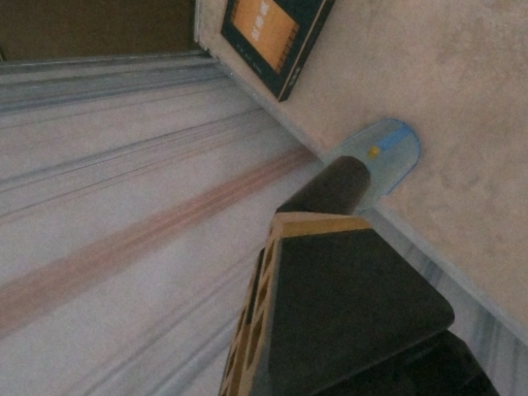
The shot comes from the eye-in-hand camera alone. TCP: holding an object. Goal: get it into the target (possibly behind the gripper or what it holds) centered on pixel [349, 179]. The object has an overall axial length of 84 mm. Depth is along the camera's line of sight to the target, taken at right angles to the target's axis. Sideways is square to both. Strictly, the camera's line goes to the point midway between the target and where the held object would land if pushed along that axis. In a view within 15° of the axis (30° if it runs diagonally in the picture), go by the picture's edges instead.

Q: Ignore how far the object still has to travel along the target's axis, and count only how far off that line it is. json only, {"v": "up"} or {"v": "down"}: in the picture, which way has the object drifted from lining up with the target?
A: {"v": "up"}
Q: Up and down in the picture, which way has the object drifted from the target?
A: Up
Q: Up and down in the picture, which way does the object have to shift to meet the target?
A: Down
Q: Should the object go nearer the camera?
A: No
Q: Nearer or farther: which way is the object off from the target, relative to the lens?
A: Nearer
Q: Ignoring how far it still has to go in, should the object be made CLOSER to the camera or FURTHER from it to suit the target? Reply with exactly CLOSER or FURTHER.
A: FURTHER
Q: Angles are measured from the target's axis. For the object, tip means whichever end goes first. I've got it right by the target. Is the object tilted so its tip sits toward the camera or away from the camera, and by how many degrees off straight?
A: Tip away from the camera, 14°
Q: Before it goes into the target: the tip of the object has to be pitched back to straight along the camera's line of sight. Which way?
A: Toward the lens
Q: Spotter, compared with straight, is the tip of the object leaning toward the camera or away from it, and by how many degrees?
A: Away from the camera, 14°
